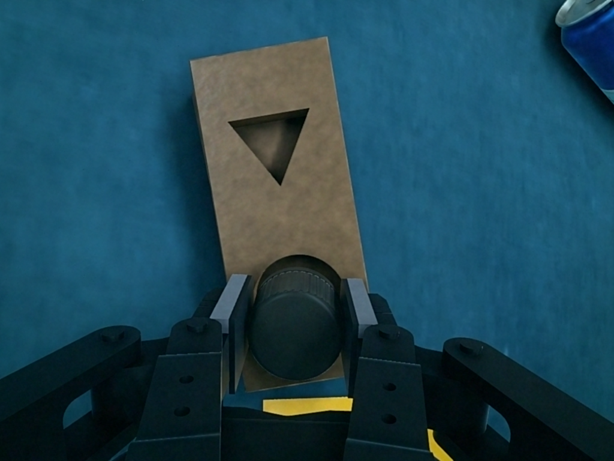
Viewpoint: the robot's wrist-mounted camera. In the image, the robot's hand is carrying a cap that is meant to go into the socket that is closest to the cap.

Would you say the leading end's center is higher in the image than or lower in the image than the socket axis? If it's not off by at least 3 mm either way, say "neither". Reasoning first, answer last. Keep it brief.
Leading end at [297, 309], socket at [300, 304]
Gap along the axis ≈ 11.0 mm
Pushed straight in, it lands at [298, 303]
Its miss has a component of 0.5 px toward the top of the picture
Scale that way ≈ 2.76 px/mm
Offset = 0.5 / 2.76 = 0.2 mm
Final answer: neither

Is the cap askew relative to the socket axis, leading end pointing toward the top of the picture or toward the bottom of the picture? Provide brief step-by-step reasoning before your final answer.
Leading end at [297, 309]
10 mm back along its center line: [296, 323]
If it were straight, that would be at [296, 315]
The difference has a component of 7.8 px toward the bottom of the picture
At about 3.15 px/mm, that's 7.8 / 3.15 = 2.5 mm
Its back end leans asin(2.5 / 10) = 14° that way, so its leading end points toward the top of the picture
Final answer: Up

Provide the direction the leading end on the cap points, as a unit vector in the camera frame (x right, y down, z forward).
[0.02, -0.27, 0.96]

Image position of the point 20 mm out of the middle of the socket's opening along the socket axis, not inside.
[298, 315]
